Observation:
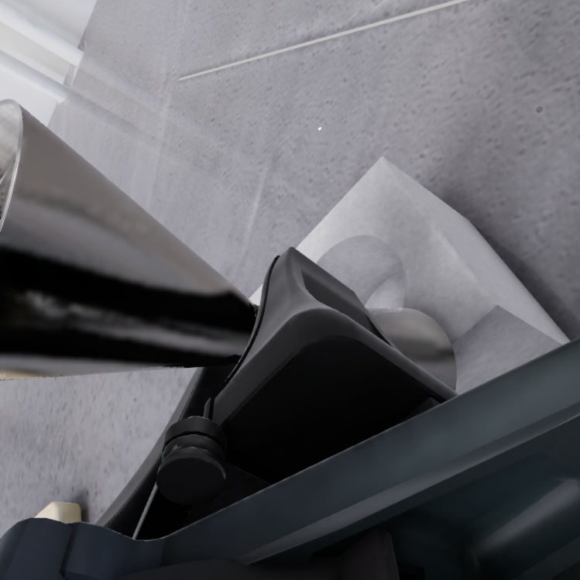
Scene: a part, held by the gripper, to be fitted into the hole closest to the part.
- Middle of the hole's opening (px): (346, 300)
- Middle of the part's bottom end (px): (390, 381)
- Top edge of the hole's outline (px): (374, 235)
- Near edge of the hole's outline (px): (398, 319)
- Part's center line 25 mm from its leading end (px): (328, 361)
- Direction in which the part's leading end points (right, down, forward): [0.70, 0.30, 0.65]
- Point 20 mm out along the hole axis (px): (302, 280)
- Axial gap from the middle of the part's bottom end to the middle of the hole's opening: 2.6 mm
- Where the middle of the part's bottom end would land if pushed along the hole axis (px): (395, 383)
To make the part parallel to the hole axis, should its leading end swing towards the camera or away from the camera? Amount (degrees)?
0 degrees
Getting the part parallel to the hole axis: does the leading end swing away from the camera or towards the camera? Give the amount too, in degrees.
0 degrees
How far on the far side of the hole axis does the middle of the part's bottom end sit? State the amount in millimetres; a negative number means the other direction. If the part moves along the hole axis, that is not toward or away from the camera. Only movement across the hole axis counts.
-29.7
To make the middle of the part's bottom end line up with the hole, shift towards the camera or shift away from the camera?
Away
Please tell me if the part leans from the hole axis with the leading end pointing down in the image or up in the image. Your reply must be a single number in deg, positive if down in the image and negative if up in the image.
-1
